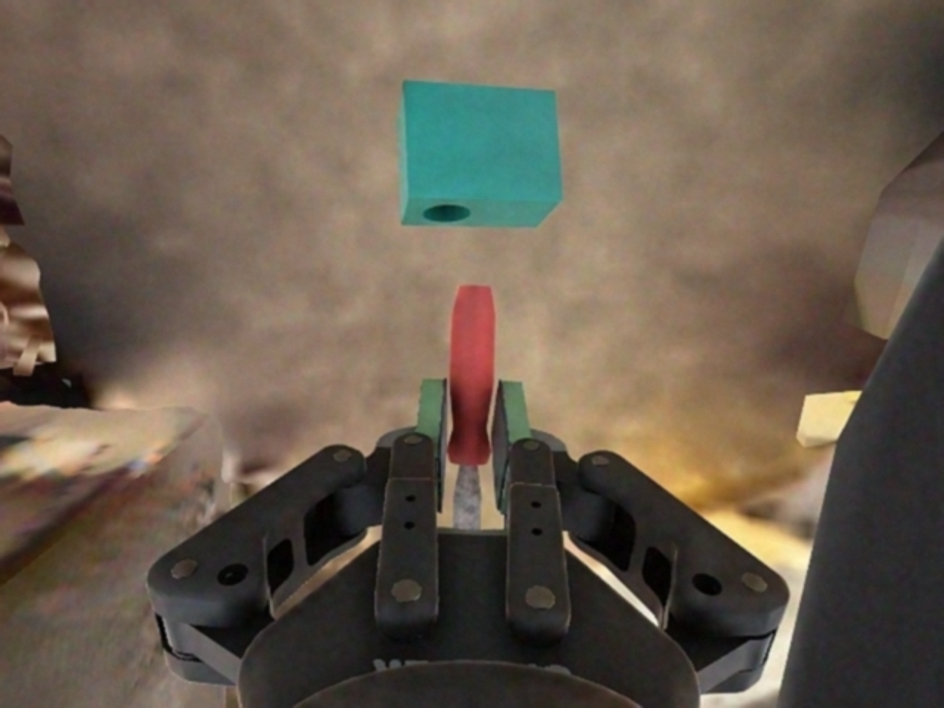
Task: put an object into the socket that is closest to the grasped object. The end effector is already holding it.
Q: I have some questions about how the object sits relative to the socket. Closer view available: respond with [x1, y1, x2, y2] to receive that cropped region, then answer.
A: [230, 150, 580, 500]
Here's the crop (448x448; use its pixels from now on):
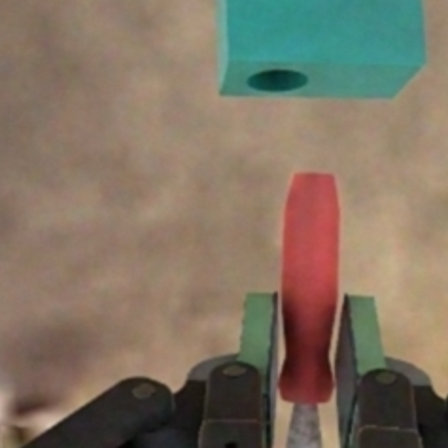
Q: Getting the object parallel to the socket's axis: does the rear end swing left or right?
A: Right
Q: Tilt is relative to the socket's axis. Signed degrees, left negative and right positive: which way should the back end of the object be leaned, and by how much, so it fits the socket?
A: +4.8°
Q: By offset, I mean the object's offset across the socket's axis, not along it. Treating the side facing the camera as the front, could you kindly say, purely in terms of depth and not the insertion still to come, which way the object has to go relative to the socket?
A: Toward the front
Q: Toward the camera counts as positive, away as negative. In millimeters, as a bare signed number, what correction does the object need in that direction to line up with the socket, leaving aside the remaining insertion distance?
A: 6.3
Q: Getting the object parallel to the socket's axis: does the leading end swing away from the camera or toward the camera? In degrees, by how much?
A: 7.2° away
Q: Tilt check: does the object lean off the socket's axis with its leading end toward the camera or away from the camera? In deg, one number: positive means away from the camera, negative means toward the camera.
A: -7.2
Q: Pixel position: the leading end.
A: [313, 175]
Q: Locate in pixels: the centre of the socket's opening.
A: [277, 81]
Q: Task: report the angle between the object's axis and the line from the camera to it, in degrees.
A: 84.2
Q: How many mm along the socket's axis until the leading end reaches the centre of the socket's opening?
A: 25.0 mm
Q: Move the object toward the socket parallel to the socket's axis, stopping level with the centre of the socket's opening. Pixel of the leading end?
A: [308, 87]
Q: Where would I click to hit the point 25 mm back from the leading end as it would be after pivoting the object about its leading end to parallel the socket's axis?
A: [318, 264]
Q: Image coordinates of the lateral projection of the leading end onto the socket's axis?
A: [282, 171]
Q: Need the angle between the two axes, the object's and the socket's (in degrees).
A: 8.7
